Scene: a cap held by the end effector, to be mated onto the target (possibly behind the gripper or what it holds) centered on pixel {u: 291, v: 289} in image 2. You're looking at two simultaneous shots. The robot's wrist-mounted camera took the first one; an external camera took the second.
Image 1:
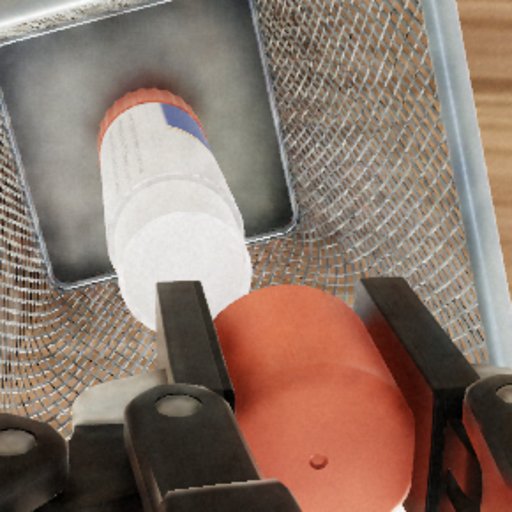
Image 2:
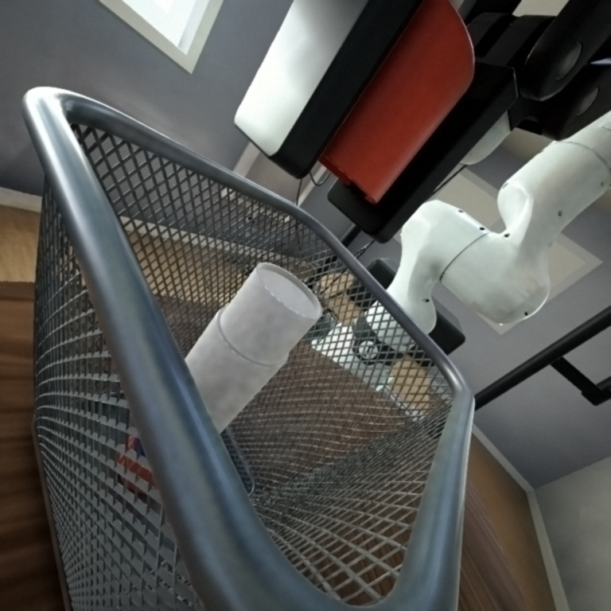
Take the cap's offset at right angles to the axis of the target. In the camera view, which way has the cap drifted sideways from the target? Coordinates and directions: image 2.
To the left
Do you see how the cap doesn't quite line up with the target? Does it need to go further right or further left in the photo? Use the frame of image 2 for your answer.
It needs to go further right.
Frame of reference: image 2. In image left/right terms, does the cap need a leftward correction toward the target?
No
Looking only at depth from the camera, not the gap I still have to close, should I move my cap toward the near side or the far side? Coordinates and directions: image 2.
Toward the far side.
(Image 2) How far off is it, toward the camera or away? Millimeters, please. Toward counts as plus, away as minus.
+5.2 mm
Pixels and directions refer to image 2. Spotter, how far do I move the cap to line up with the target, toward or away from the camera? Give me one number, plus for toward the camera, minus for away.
-5.2 mm
